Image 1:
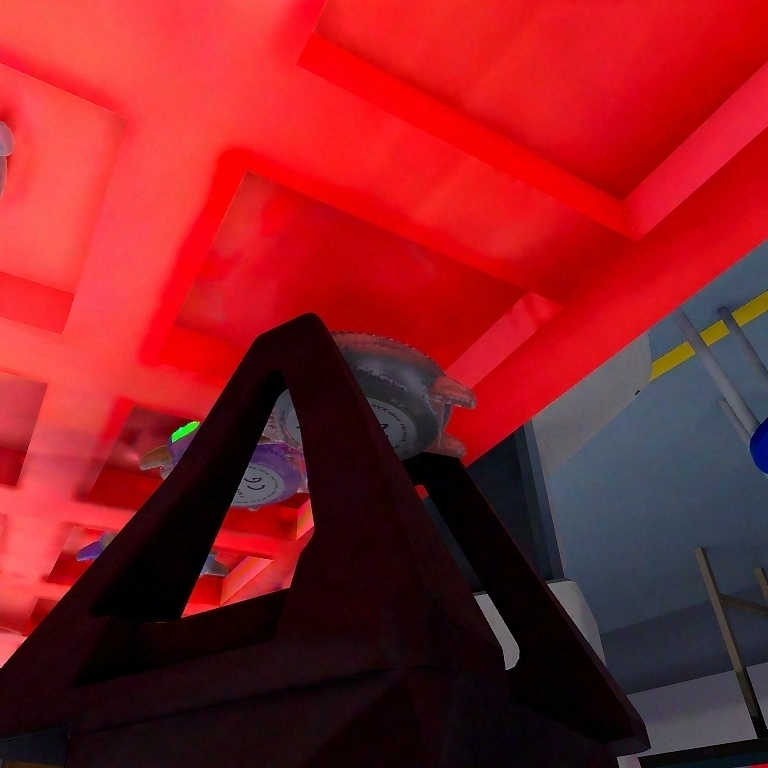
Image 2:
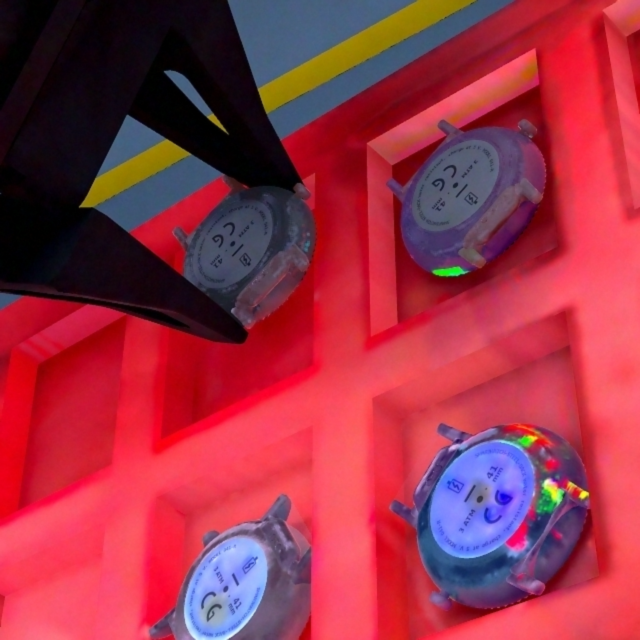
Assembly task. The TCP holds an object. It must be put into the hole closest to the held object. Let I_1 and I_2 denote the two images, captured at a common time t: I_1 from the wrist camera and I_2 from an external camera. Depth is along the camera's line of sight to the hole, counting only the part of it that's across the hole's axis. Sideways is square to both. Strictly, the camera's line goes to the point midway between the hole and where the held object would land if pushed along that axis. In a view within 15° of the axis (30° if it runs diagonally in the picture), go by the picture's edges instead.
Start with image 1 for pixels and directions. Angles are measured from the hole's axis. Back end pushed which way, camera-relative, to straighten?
Toward the camera.

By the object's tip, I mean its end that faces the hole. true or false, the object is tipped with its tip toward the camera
true

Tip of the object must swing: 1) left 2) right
1

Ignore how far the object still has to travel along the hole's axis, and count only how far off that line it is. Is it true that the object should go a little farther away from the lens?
No

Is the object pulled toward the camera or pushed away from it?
pushed

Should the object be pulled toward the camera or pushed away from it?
pulled
